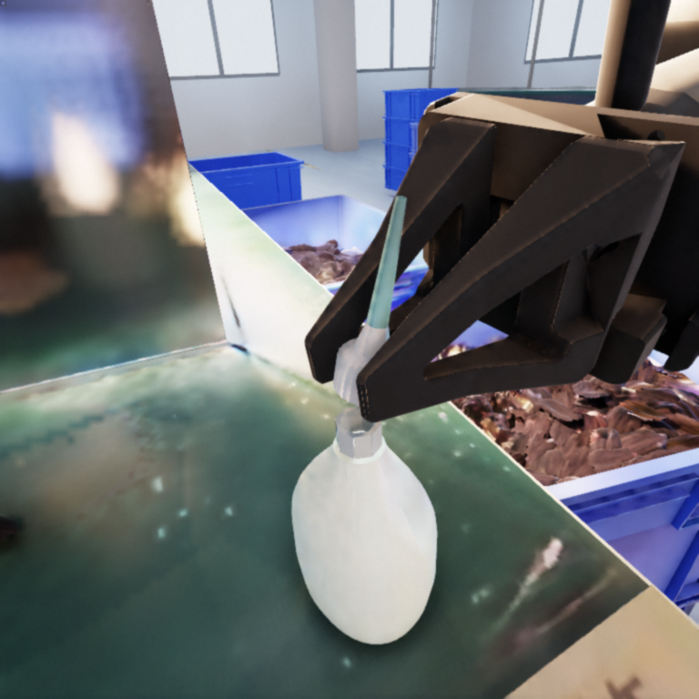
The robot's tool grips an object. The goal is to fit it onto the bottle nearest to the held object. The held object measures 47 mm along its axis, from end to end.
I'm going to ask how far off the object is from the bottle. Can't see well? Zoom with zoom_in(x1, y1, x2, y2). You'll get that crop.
zoom_in(280, 280, 520, 520)
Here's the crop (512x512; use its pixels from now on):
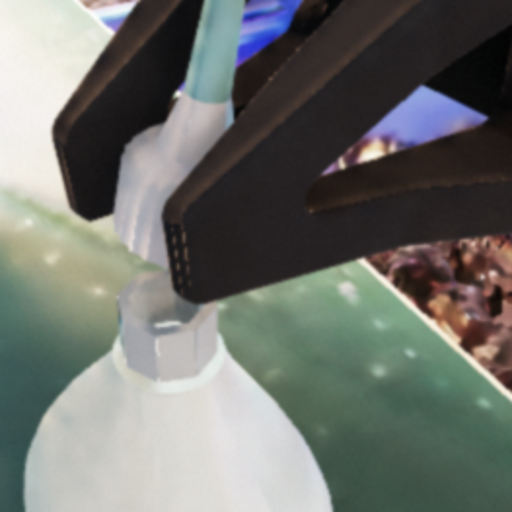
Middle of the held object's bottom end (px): (181, 230)
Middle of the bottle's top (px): (166, 300)
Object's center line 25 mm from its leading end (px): (218, 37)
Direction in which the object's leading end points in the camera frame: [-0.13, 0.85, 0.51]
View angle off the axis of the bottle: 48 degrees
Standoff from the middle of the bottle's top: 9.6 mm
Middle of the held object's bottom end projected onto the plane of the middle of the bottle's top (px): (182, 292)

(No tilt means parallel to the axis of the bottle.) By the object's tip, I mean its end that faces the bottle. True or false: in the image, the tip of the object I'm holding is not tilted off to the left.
False

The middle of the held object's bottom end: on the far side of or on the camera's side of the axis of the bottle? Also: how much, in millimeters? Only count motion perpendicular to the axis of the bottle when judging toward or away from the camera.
Far side, 1.4 mm
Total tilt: 10 degrees
